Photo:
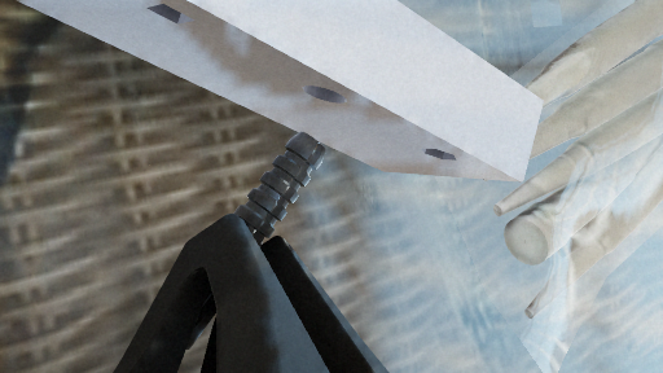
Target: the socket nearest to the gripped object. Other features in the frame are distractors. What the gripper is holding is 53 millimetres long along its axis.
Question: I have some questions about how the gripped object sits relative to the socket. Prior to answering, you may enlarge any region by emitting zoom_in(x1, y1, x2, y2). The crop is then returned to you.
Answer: zoom_in(190, 60, 420, 290)
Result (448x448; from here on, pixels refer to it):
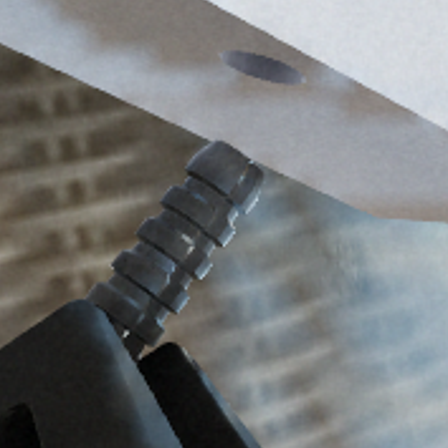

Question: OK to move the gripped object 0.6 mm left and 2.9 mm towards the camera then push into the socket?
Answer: No. Swing the gripped object's back end 19° right, pivoting on its leading end. Then make that move, and push it straight in.

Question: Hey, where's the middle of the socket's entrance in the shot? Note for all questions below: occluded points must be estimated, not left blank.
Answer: (262,68)

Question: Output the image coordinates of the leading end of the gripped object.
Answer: (241,156)

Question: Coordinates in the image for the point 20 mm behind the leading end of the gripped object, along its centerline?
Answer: (138,296)

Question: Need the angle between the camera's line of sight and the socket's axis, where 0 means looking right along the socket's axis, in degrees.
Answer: 75°

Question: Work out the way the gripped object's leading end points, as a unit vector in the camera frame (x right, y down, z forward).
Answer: [0.58, -0.80, 0.14]

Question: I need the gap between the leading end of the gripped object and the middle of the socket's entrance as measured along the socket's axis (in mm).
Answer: 9.9 mm

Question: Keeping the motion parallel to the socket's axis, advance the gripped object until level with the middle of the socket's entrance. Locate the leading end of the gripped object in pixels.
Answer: (265,75)

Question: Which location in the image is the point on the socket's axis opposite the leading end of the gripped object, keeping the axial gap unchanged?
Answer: (237,150)

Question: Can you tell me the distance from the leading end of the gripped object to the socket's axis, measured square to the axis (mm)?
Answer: 3.0 mm
